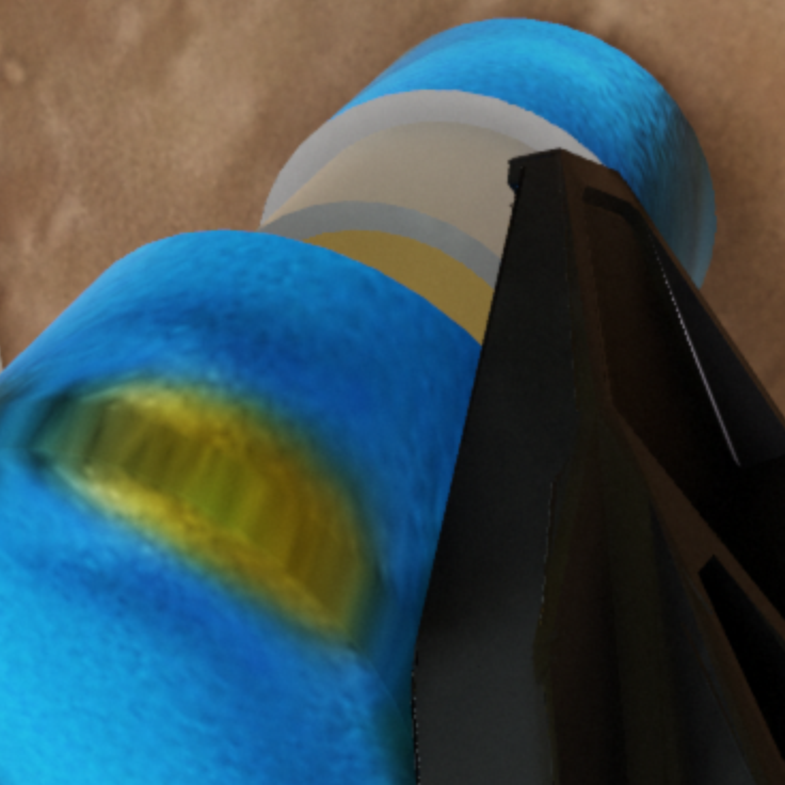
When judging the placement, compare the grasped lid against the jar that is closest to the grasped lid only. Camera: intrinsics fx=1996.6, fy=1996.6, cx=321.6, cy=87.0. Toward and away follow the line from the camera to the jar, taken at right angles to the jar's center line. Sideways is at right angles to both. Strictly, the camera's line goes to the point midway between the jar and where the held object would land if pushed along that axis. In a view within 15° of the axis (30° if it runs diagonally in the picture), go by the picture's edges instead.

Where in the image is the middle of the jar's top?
(379, 391)

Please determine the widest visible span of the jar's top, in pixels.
411

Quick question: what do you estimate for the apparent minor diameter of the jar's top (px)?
344

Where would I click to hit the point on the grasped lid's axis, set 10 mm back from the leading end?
(230, 591)

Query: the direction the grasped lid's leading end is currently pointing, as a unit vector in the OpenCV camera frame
[0.46, -0.46, 0.76]

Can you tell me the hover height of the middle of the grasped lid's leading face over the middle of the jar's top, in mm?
20.2

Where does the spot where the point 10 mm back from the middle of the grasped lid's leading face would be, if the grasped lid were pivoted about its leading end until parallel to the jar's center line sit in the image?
(250, 565)

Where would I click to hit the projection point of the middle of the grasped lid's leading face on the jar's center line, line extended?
(264, 541)

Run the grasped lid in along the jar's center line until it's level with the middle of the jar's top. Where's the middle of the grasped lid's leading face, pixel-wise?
(428, 332)

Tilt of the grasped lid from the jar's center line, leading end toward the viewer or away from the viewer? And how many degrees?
13.8° toward

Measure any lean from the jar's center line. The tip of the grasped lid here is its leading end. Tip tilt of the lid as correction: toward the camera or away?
As correction, the tip should be tilted 13.8° away from the camera.

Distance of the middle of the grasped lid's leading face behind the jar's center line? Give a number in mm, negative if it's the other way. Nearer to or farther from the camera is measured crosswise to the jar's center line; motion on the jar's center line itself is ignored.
-5.9

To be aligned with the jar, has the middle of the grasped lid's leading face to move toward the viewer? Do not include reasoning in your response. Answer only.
no

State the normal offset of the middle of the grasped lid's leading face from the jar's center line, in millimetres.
5.9
